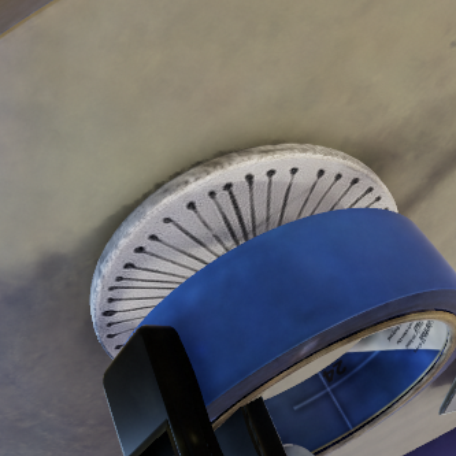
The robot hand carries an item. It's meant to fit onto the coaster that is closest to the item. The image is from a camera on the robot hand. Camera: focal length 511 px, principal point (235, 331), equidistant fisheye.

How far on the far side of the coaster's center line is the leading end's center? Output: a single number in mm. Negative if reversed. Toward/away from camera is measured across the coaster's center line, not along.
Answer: -11.4
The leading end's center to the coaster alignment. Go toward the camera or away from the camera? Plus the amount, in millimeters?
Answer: away, 11.4 mm
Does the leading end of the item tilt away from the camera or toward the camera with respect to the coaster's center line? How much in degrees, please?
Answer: toward, 5.0°
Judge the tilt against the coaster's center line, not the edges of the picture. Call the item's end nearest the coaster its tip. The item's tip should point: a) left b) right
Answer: b
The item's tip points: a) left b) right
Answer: a
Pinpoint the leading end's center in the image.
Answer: (283, 336)
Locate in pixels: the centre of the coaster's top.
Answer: (257, 294)
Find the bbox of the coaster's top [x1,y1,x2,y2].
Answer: [92, 155, 399, 386]
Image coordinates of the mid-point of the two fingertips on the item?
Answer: (166, 352)
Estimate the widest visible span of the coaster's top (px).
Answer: 329 px
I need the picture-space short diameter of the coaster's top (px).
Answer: 201 px
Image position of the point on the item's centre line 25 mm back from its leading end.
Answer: (328, 414)
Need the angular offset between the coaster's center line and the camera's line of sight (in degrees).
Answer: 54.2°
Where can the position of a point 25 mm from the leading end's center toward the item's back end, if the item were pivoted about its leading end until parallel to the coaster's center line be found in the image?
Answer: (320, 415)
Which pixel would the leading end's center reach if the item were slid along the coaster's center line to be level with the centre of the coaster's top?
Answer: (252, 271)
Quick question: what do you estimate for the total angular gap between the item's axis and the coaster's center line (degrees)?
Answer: 6.4°
